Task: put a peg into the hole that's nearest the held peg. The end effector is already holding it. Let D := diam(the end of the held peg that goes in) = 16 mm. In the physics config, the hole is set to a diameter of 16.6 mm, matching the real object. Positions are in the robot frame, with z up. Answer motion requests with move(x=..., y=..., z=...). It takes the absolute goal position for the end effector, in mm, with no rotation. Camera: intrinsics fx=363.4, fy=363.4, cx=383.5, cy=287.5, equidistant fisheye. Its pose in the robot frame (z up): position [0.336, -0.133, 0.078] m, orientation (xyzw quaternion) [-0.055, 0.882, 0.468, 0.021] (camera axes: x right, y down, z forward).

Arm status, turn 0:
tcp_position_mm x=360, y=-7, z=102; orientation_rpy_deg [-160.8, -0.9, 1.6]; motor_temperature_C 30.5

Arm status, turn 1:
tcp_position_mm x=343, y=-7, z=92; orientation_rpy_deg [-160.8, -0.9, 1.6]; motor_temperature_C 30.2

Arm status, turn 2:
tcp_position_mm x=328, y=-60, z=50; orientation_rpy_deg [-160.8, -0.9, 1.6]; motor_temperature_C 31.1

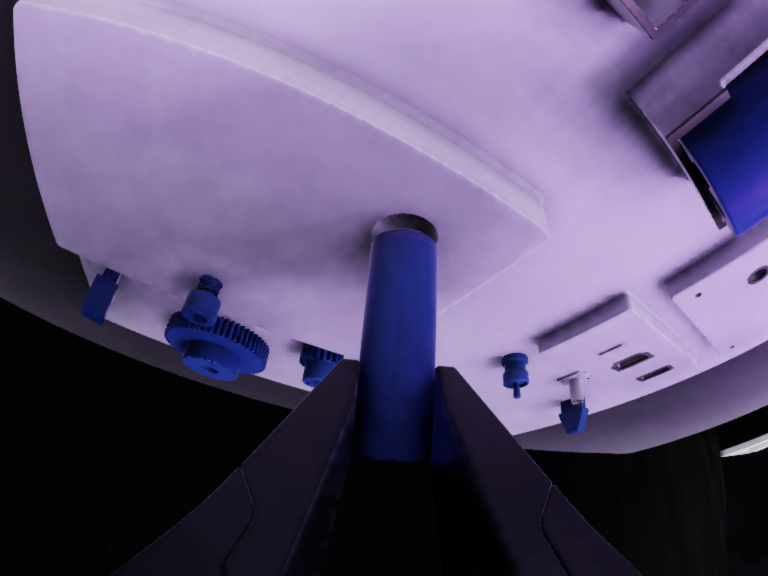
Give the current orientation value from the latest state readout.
[-160.8, -0.9, 1.6]
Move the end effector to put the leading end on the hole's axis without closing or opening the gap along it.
move(x=328, y=-58, z=50)
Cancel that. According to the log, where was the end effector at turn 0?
x=360, y=-7, z=102
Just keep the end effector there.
move(x=328, y=-60, z=50)
